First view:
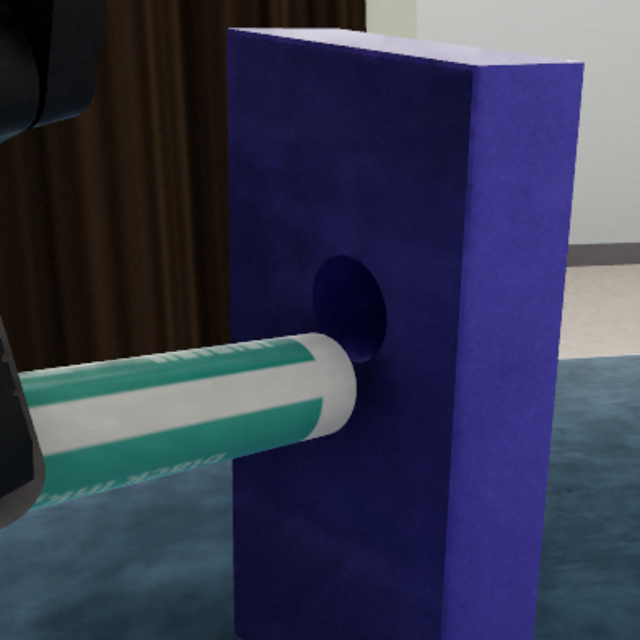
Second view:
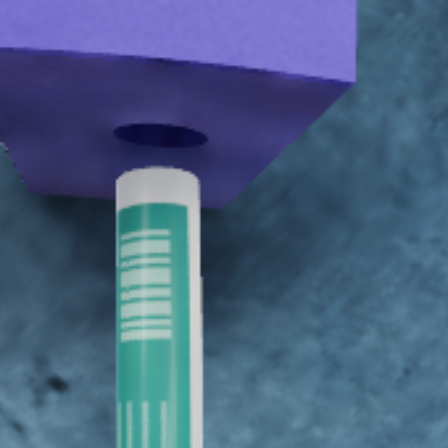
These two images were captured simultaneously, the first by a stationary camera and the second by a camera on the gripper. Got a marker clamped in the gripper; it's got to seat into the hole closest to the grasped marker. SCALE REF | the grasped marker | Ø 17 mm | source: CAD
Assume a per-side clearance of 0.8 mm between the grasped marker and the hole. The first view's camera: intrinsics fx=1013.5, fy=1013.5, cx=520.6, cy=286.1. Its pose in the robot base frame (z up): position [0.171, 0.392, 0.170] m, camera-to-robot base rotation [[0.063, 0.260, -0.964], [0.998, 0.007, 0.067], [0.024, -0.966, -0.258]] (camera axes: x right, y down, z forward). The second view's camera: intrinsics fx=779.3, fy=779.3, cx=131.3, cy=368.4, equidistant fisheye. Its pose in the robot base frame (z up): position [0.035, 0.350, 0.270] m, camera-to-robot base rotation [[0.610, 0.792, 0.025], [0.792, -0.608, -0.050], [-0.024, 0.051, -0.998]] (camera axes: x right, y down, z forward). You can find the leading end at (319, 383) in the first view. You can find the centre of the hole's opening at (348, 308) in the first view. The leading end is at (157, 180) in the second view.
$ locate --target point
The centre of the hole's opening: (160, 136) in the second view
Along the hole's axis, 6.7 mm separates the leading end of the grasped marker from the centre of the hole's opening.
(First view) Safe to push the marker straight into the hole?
Not yet. Swing the marker's tail end 6° toward the bottom of the picture and 8° away from the viewer, pivoting on its leading end. Move the marker 10.6 mm toward the top of the picture and 4.6 mm toward the viewer. Then push it straight in.
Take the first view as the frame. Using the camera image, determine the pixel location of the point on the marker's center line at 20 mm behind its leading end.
(224, 402)
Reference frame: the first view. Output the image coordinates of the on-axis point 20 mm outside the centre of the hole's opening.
(250, 335)
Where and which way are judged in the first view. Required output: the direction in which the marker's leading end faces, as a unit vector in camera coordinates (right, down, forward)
[0.54, -0.06, 0.84]
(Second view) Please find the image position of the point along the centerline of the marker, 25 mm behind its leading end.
(158, 298)
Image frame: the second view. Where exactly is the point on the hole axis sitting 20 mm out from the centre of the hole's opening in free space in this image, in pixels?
(152, 237)
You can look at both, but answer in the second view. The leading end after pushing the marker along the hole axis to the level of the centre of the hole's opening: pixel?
(159, 149)
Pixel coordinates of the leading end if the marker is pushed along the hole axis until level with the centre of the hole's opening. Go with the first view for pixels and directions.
(349, 373)
